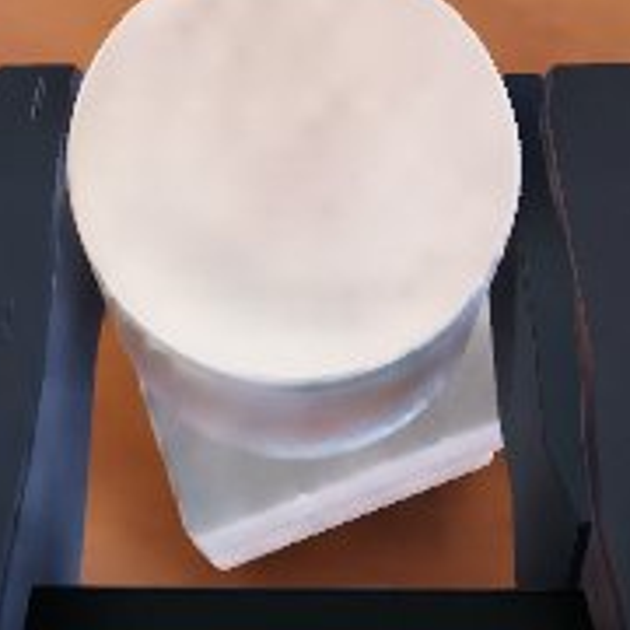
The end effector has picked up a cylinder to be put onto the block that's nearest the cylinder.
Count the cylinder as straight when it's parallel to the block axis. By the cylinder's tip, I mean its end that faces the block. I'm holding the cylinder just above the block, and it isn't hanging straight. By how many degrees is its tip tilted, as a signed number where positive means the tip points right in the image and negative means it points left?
-4°
